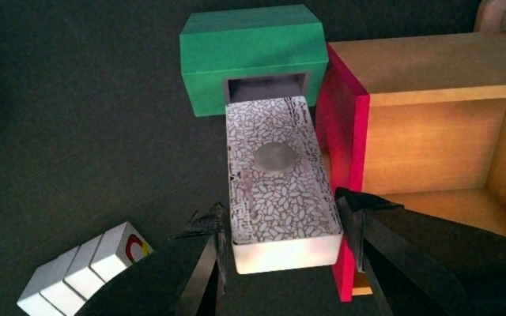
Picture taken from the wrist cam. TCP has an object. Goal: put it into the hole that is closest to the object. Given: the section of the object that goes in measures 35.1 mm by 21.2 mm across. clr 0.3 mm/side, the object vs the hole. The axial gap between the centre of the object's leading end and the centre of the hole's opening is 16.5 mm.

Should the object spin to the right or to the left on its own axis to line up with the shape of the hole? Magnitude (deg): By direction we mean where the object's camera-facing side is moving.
1° right
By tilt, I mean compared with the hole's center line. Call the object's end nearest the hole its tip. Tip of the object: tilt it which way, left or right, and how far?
2° to the right
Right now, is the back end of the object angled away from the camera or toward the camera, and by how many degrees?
Toward the camera, 21 degrees
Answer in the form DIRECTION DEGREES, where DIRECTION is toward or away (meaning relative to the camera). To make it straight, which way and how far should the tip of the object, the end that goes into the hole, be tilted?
toward 21
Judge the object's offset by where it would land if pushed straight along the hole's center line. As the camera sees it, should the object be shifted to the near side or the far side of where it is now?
the far side
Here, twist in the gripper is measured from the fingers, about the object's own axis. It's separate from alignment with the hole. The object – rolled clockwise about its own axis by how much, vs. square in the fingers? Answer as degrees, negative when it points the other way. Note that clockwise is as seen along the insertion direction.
1
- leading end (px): [265, 116]
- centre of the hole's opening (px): [266, 88]
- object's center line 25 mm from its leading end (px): [272, 157]
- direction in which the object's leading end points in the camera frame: [-0.09, -0.75, 0.65]
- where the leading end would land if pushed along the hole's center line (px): [262, 85]
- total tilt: 21°
